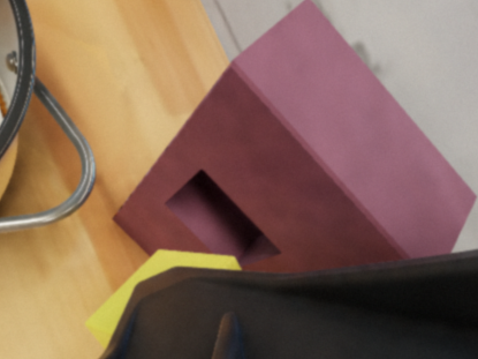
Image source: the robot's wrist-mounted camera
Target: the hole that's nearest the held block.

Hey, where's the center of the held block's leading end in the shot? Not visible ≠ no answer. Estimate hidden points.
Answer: (217, 293)
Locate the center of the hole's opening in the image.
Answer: (217, 226)
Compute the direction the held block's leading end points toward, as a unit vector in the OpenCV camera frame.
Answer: [0.58, -0.61, 0.54]
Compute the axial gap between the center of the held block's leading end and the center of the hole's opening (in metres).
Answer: 0.020 m
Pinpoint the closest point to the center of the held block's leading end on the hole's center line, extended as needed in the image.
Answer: (177, 271)
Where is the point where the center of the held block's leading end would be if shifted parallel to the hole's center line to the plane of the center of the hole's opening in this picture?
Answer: (257, 243)
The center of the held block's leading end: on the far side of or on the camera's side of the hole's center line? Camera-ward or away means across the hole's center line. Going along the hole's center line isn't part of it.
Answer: Camera's side
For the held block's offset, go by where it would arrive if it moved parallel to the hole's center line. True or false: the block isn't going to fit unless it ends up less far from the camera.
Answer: False
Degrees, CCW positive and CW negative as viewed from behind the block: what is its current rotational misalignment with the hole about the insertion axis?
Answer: -24°
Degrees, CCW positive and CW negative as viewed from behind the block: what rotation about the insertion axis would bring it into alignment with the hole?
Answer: 24°
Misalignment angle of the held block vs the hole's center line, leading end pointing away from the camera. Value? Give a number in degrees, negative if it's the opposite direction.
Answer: 6
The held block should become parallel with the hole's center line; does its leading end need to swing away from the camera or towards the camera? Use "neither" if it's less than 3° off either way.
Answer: Towards
